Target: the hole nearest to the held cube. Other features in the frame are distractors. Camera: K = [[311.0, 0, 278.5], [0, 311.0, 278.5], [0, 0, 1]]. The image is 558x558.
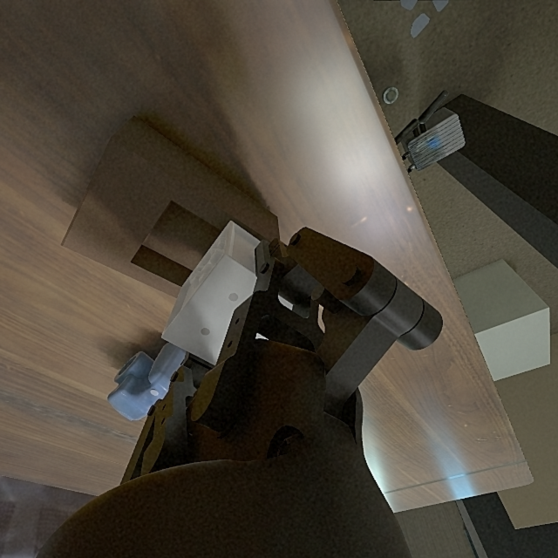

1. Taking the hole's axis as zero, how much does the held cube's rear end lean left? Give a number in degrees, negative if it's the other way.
2
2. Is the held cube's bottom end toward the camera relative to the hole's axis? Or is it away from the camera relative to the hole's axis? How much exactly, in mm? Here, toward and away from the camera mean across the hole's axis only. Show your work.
Leading end at (241, 278), hole at (190, 255)
Gap along the axis ≈ 11.6 mm
Pushed straight in, it lands at (242, 266)
Its miss has a component of 3.1 px away from the camera
Scale that way ≈ 1.22 px/mm
Offset = 3.1 / 1.22 = 2.5 mm
Final answer: 2.5 mm away
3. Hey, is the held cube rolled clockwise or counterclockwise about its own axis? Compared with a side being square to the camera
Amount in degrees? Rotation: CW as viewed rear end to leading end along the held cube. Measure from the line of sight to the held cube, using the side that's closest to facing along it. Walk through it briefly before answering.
Across its leading end, its midline runs from (205, 254) to (274, 299)
Square to the camera, that would run from (198, 276) to (283, 279)
So it's rolled about 33° clockwise
Final answer: 33 degrees clockwise
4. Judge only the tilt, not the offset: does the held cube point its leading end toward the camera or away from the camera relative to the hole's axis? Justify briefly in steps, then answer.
Leading end at (241, 278)
30 mm back along its center line: (240, 302)
If it were straight, that would be at (239, 314)
The difference has a component of 10.1 px toward the camera
At about 1.27 px/mm, that's 10.1 / 1.27 = 8.0 mm
Its rear end leans asin(8.0 / 30) = 15° that way, so its leading end points away from the camera
Final answer: Away
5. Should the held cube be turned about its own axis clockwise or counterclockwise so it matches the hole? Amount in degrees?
0 degrees
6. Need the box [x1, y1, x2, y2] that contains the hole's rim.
[129, 199, 251, 298]
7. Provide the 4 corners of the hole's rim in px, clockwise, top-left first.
(171, 199), (251, 249), (205, 298), (129, 262)
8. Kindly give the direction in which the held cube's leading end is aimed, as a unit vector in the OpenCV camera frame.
[-0.09, -0.44, 0.89]
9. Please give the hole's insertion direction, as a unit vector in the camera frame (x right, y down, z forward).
[-0.06, -0.66, 0.75]
